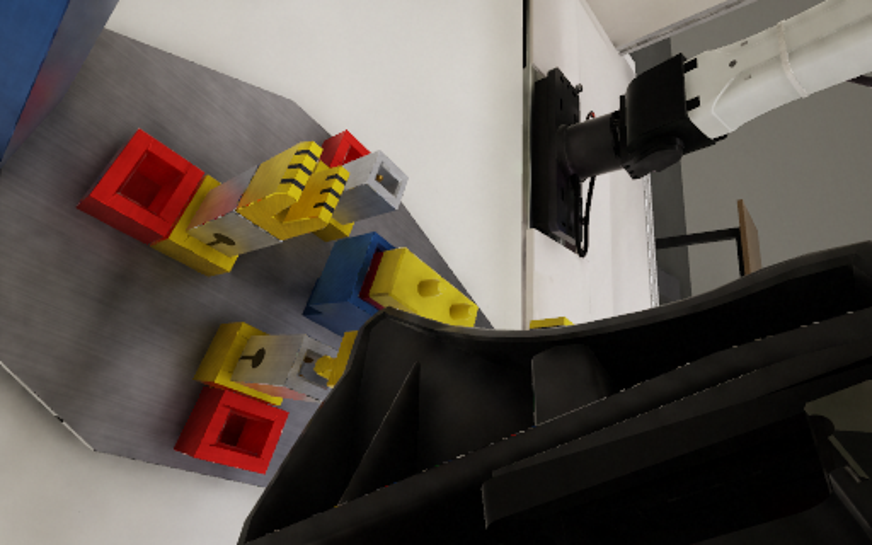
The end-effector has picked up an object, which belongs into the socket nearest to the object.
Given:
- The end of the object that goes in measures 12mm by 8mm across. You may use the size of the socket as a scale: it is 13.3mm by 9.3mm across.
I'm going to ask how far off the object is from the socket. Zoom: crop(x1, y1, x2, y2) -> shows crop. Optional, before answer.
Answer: crop(240, 240, 420, 420)
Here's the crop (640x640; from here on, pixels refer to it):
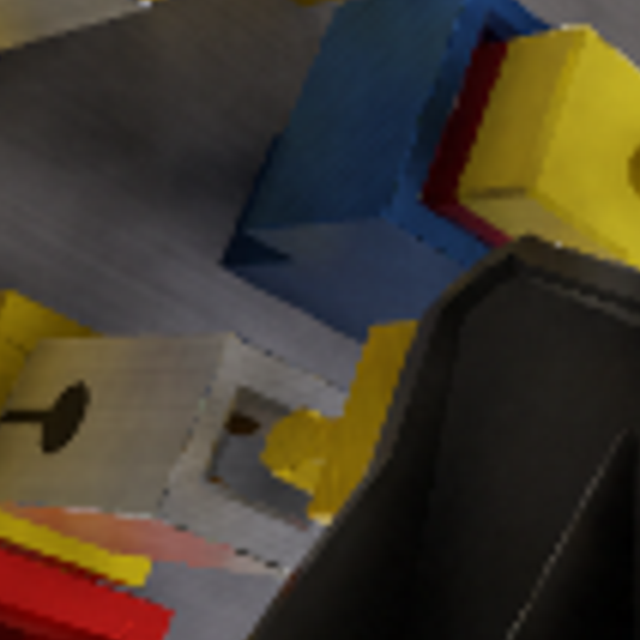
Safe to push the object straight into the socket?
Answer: No. Swing the object's rear end 3° toward the bottom of the picture, pivoting on its leading end. Shift the object 2 mm to the near side. Then slide it straight in.
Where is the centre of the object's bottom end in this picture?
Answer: (308,462)
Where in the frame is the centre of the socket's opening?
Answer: (273,459)
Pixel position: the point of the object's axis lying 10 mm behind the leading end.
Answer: (363,460)
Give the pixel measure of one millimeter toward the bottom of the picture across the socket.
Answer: 9.3
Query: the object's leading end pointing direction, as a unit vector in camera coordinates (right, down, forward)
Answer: [-0.75, 0.17, 0.64]
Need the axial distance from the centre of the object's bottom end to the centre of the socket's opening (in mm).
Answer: 3 mm
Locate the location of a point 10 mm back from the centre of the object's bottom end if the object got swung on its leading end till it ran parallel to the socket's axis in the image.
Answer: (363,465)
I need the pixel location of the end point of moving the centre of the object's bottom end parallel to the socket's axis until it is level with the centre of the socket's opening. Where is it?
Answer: (291,461)
